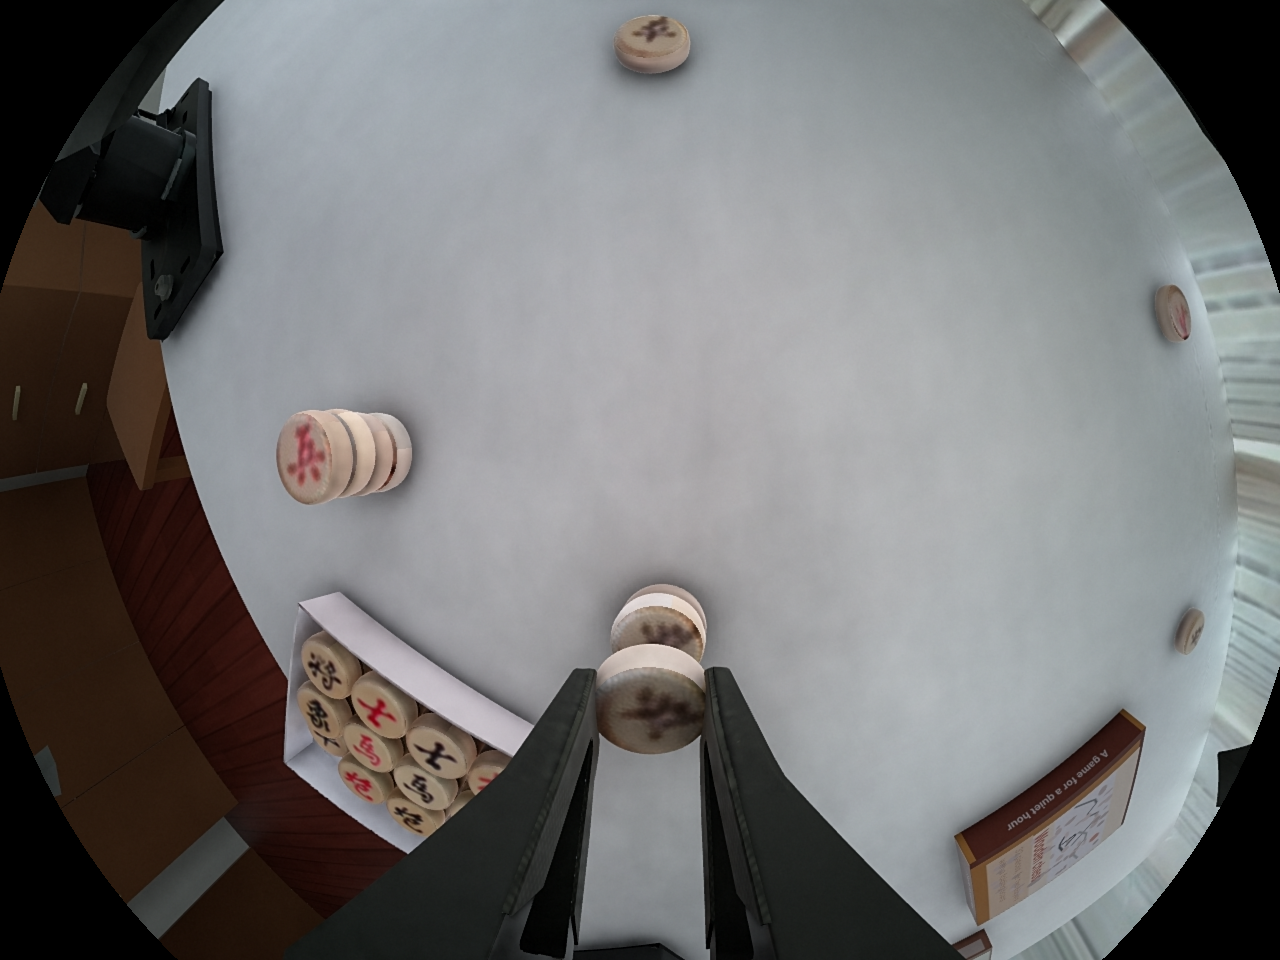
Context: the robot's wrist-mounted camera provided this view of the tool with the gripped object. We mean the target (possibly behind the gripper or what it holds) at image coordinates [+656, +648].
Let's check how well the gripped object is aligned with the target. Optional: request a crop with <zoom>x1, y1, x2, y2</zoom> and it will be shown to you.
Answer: <zoom>550, 550, 750, 750</zoom>
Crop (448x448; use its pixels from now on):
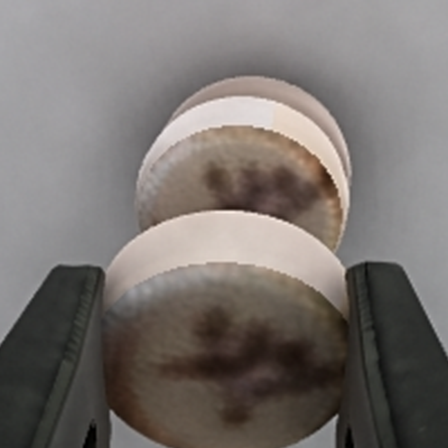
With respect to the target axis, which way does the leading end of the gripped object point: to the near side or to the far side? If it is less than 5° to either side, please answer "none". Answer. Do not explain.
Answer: none
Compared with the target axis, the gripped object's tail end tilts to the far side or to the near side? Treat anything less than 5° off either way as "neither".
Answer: neither
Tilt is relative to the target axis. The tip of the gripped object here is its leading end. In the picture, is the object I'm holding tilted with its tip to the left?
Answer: Yes
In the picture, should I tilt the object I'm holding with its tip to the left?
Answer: No
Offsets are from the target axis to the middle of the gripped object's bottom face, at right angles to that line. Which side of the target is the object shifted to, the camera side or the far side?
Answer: The camera side, 1.7 mm.
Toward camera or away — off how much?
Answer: 1.7 mm toward the camera.
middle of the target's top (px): (239, 219)
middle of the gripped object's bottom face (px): (226, 309)
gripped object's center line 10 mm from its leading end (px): (223, 371)
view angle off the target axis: 29°
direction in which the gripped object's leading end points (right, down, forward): [0.05, -0.20, 0.98]
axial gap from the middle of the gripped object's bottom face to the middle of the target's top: 22.7 mm
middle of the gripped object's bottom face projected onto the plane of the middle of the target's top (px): (242, 207)
